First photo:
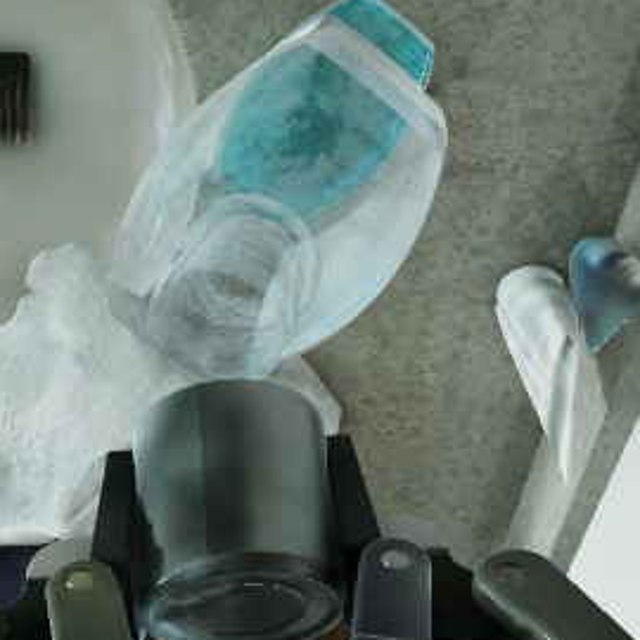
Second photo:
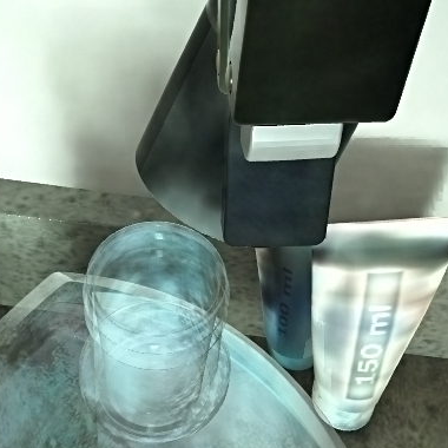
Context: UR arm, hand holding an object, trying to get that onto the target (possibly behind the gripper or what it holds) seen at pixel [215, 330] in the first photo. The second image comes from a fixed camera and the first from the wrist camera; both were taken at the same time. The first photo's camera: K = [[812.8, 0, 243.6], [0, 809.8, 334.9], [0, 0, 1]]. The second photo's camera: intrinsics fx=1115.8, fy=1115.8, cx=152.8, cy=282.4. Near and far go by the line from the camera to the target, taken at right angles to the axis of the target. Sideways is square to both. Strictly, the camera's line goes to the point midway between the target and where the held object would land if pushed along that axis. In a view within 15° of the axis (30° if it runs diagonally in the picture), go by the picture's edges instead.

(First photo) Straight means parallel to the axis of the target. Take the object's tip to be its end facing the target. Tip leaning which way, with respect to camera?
Toward the camera.

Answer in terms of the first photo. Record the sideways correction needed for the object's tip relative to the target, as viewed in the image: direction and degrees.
Right, 21°

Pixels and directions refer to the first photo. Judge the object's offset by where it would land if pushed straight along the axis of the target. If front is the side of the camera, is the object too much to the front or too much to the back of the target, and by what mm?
Too much to the back, 10.8 mm.

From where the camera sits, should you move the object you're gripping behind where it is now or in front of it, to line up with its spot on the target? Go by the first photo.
In front

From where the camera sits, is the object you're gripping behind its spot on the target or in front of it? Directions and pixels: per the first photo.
Behind

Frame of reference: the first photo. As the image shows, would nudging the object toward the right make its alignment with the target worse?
Yes

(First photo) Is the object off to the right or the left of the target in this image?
The right

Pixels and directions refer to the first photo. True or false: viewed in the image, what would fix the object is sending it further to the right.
False
